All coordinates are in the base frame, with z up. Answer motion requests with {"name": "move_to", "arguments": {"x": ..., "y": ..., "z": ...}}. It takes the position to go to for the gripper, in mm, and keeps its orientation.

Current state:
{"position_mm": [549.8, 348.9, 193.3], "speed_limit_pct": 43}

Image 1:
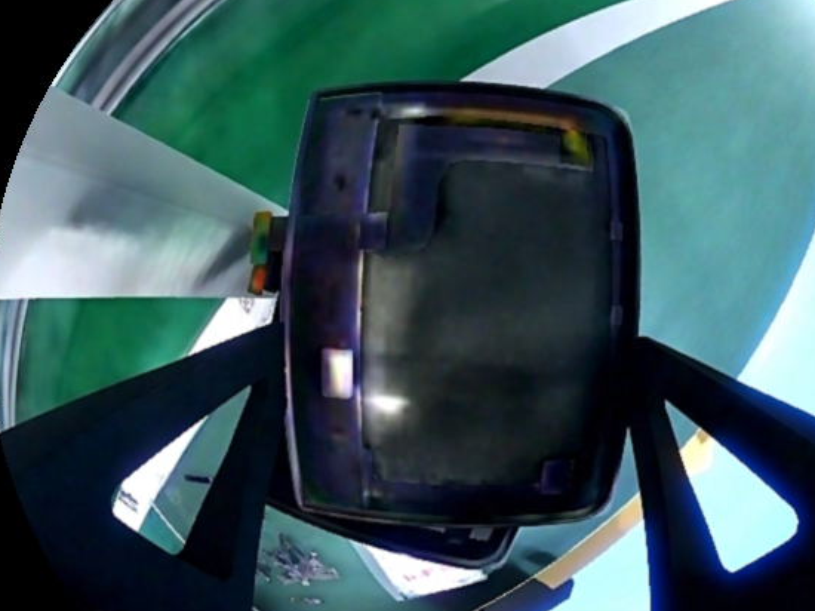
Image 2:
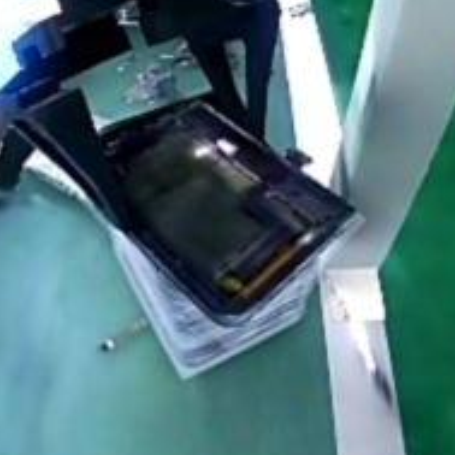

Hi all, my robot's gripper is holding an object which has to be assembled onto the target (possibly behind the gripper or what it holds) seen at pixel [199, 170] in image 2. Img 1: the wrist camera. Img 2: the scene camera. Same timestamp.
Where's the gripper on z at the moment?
193.3 mm
